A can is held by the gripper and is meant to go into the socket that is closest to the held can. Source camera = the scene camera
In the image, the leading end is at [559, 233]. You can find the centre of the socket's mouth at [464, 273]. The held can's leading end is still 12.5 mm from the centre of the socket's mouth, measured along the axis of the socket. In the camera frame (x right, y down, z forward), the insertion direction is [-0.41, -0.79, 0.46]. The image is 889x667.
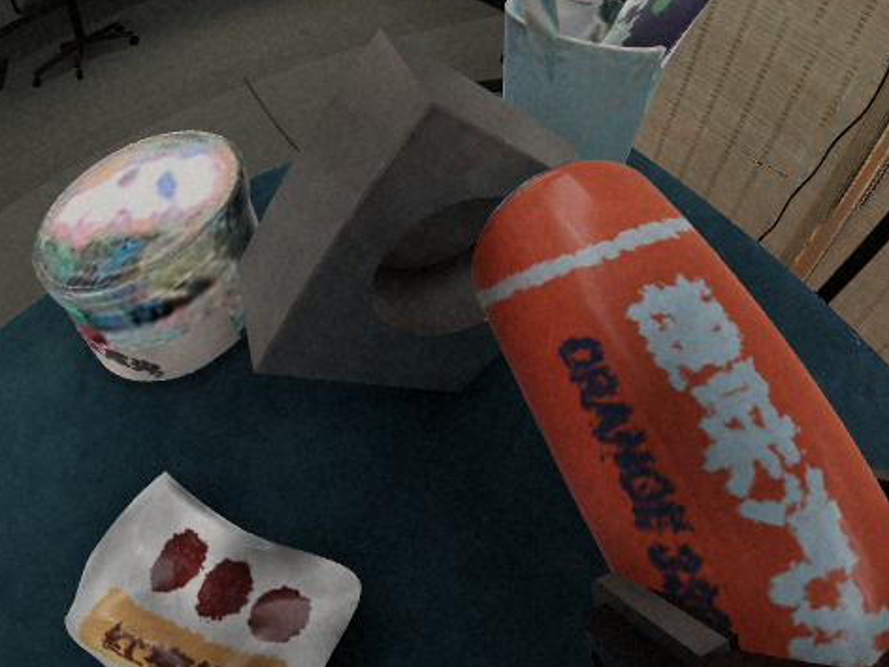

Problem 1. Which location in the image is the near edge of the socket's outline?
[421, 218]

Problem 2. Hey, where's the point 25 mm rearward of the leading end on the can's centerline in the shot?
[605, 301]

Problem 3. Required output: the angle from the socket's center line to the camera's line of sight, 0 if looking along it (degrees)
51°

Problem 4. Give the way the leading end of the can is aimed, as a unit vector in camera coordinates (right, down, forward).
[-0.40, -0.79, 0.47]

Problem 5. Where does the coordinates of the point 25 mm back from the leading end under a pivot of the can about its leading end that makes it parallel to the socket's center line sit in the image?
[606, 301]

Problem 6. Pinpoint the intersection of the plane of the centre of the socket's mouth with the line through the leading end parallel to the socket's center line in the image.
[539, 204]

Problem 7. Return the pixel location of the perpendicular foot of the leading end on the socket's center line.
[480, 303]

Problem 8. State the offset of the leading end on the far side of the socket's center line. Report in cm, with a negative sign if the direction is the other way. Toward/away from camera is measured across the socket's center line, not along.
-0.92

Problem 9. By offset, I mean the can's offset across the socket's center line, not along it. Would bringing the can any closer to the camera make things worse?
Yes

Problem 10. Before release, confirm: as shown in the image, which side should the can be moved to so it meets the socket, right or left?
Left

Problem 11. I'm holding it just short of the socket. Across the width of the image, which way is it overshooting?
To the right.
